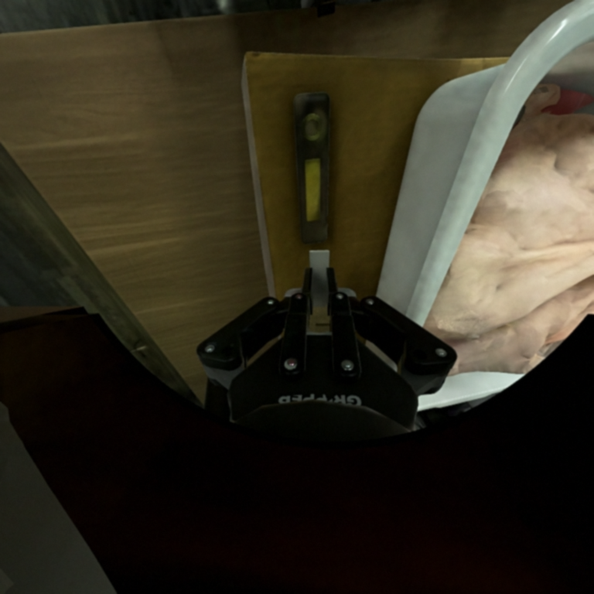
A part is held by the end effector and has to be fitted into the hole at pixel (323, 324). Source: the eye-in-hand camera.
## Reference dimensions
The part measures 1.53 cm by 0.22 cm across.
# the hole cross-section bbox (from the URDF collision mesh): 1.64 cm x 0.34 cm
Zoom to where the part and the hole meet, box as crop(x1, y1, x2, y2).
crop(260, 260, 360, 360)
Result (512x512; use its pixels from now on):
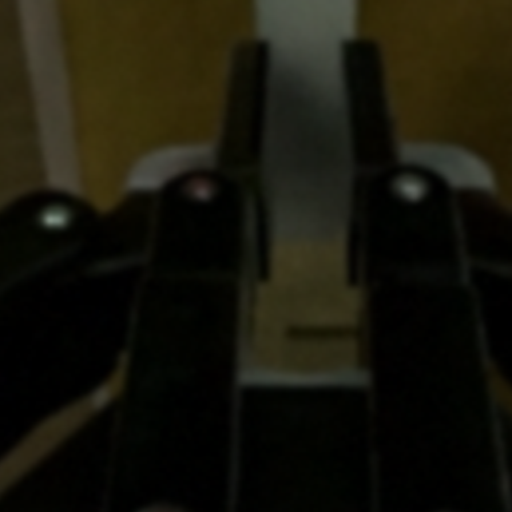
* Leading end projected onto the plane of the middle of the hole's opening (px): [306, 323]
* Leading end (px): [306, 239]
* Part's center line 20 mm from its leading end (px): [306, 147]
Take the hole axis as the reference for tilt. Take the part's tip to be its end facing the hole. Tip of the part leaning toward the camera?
Yes
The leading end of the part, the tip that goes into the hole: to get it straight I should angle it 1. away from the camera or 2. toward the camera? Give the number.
1
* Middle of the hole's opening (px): [328, 332]
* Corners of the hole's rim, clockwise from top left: [284, 325], [371, 326], [372, 340], [284, 338]
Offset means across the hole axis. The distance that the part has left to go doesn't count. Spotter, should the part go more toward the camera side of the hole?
Yes
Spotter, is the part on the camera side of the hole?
No
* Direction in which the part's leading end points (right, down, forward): [0.06, 0.80, 0.60]
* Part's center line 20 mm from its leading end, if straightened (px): [307, 151]
